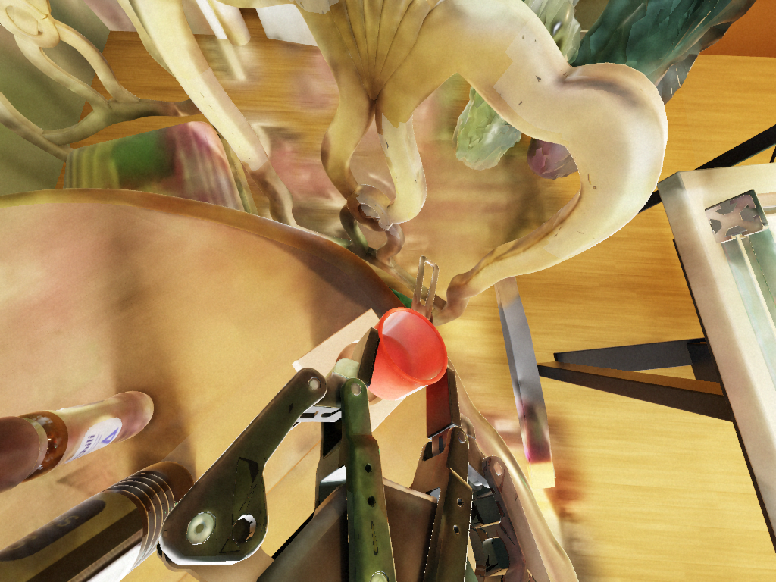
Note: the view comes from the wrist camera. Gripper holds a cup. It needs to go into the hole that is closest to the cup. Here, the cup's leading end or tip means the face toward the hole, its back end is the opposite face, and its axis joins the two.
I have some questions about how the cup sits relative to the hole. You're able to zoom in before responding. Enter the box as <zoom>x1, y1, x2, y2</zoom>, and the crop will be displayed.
<zoom>300, 310, 440, 450</zoom>
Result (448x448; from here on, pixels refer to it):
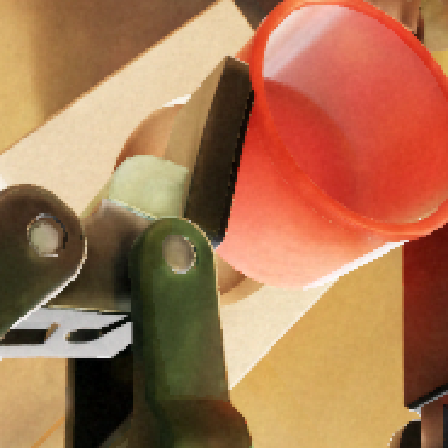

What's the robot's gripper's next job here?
Tilt the cup's back end 17 degrees toward the bottom of the picture and 12 degrees to the near side, pivoting on its leading end. Shift the cup 2.2 mm toward the bottom of the picture and 5.5 mm to the near side. Then slide it straight in.

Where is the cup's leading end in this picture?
[275, 174]

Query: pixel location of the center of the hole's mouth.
[210, 196]

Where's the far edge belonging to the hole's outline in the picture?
[301, 180]

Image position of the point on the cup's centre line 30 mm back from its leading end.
[352, 115]

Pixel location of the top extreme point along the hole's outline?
[196, 94]

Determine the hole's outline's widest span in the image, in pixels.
214 px

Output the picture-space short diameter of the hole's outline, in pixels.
193 px

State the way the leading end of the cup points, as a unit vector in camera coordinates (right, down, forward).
[-0.51, 0.58, 0.64]

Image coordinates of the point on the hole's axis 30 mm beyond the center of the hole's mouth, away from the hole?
[255, 189]

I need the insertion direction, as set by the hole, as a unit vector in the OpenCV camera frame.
[-0.40, 0.32, 0.86]

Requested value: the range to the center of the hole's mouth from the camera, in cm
21.2 cm

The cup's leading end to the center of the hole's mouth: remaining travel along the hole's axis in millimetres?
29.6 mm

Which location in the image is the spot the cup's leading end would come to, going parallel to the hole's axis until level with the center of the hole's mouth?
[229, 183]

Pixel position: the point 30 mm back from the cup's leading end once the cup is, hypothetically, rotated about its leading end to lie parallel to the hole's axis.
[338, 162]
